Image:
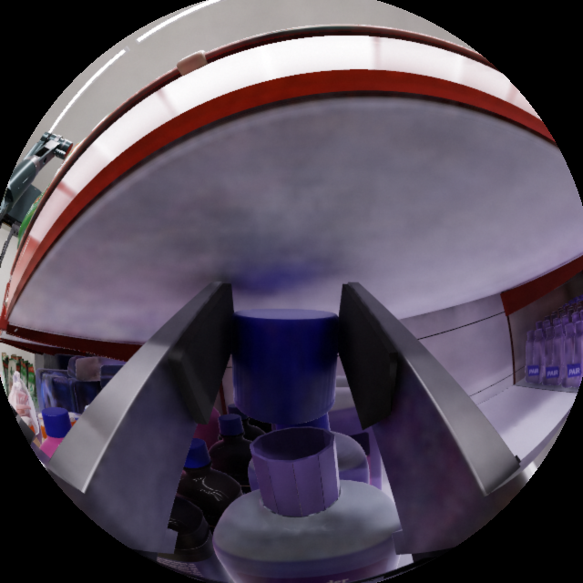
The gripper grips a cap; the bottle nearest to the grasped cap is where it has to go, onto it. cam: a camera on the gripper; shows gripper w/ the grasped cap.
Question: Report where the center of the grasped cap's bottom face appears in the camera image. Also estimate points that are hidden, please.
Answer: (284,396)
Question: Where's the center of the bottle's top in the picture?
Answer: (291,441)
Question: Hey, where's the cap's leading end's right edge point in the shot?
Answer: (333,393)
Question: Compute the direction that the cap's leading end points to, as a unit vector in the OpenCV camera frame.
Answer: [-0.02, 1.00, 0.00]
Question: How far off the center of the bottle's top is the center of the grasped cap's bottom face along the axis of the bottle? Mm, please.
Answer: 19 mm
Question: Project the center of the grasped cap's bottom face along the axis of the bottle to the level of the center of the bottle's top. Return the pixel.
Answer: (290,438)
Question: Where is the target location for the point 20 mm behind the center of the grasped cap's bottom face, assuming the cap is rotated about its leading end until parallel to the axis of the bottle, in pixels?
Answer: (277,346)
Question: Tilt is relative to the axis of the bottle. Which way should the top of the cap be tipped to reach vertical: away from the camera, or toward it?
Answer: away
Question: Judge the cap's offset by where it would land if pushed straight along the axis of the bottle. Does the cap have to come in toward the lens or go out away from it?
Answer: in
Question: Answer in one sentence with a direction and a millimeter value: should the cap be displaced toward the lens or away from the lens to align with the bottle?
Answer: It should be displaced 3 mm toward the lens.
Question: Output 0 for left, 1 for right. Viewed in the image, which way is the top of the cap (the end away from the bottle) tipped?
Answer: 1
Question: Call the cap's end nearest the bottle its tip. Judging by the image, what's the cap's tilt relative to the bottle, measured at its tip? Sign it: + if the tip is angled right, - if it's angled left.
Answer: -7.2°
